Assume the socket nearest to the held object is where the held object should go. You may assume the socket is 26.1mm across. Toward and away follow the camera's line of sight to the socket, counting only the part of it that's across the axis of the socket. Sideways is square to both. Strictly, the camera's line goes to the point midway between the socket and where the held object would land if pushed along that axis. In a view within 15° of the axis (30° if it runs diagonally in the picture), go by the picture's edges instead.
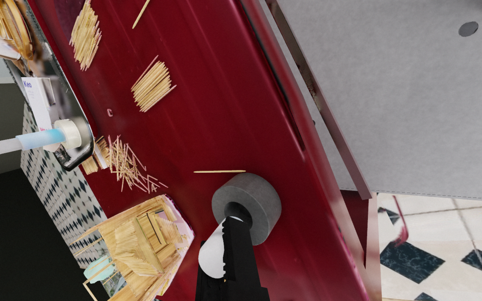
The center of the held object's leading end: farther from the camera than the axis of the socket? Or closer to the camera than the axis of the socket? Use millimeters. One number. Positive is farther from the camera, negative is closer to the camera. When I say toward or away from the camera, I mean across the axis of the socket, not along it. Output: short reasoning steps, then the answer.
Leading end at (234, 230), socket at (237, 216)
Gap along the axis ≈ 9.4 mm
Pushed straight in, it lands at (241, 222)
Its miss has a component of 1.7 px farther from the camera
Scale that way ≈ 0.86 px/mm
Offset = 1.7 / 0.86 = 2.0 mm
Answer: 2.0

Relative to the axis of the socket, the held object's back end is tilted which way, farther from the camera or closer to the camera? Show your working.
Leading end at (234, 230)
30 mm back along its center line: (214, 261)
If it were straight, that would be at (207, 263)
The difference has a component of 5.4 px closer to the camera
At about 0.86 px/mm, that's 5.4 / 0.86 = 6.3 mm
Its back end leans asin(6.3 / 30) = 12° that way, so its leading end points farther from the camera
Answer: Closer

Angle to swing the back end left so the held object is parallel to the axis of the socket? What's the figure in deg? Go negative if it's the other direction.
4

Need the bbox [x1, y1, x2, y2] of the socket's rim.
[224, 201, 252, 231]

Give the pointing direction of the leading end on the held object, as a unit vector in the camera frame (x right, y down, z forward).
[0.37, -0.21, 0.91]

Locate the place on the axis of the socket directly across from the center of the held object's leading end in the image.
(230, 224)
